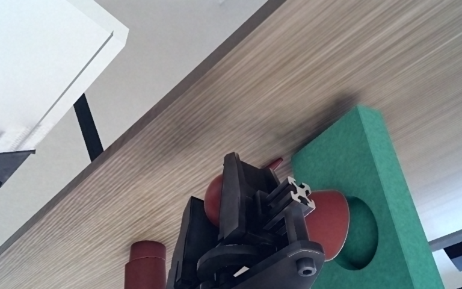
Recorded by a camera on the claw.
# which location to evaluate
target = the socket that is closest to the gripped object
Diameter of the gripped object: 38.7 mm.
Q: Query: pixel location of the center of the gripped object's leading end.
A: [331, 225]
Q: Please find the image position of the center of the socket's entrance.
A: [348, 231]
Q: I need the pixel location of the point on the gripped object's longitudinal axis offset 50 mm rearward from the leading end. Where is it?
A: [244, 201]
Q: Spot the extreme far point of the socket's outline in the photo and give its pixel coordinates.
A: [324, 229]
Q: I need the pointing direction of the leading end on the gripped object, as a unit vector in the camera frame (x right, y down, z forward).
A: [0.95, 0.28, 0.09]
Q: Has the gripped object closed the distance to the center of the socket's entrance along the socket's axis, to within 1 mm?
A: no
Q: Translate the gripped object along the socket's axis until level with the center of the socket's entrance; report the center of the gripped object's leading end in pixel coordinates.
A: [348, 227]
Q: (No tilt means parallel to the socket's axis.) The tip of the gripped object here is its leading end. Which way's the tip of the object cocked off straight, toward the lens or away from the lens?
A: Toward
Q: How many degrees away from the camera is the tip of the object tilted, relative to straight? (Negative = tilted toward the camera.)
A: -13.5°
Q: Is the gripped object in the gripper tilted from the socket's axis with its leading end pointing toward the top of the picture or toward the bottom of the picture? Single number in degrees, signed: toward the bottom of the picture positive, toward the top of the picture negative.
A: 9.1
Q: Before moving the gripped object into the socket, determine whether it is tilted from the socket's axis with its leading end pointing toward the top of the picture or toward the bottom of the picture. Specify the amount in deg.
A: down, 9.1 deg
